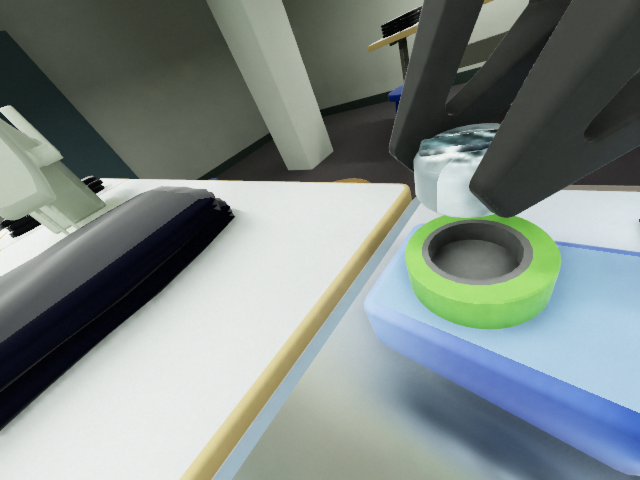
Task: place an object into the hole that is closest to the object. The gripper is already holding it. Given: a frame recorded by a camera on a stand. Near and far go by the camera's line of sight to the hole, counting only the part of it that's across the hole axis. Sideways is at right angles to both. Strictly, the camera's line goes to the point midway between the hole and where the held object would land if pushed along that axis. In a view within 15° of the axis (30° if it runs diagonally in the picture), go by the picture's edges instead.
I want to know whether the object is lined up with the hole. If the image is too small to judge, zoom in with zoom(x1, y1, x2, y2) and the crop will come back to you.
zoom(370, 80, 630, 340)
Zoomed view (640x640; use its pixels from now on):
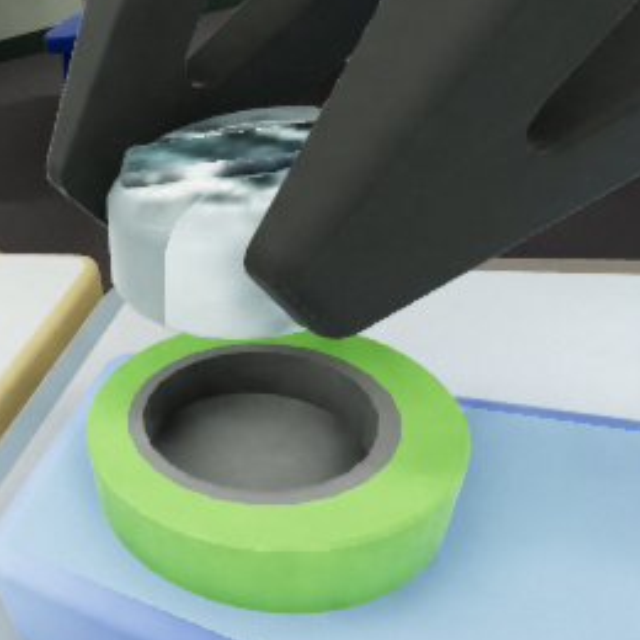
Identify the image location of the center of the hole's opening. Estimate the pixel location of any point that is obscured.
[250, 414]
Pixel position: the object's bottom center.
[237, 265]
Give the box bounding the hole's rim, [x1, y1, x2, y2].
[142, 351, 379, 491]
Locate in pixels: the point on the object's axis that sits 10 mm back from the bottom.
[246, 170]
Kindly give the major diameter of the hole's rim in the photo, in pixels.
237 px
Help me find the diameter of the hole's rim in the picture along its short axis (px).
140 px
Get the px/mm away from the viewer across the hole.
5.8
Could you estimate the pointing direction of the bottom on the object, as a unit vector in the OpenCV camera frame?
[0.32, 0.69, 0.65]
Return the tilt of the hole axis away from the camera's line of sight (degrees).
45.5 degrees
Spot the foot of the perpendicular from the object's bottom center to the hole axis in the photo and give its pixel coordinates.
[252, 257]
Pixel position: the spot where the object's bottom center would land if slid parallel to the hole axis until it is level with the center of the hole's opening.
[238, 420]
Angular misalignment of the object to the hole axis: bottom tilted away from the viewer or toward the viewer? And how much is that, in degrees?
away, 3.3 degrees
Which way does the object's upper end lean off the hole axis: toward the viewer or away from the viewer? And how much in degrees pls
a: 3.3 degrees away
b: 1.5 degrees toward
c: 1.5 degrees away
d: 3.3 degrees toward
d
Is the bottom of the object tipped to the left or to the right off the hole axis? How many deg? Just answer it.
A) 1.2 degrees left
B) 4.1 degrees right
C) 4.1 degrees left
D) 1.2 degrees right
C
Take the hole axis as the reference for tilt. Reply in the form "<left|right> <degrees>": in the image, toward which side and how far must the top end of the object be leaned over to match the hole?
left 4.1
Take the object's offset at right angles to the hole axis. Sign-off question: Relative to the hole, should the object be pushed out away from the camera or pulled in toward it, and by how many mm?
Out away from the camera, 1 mm
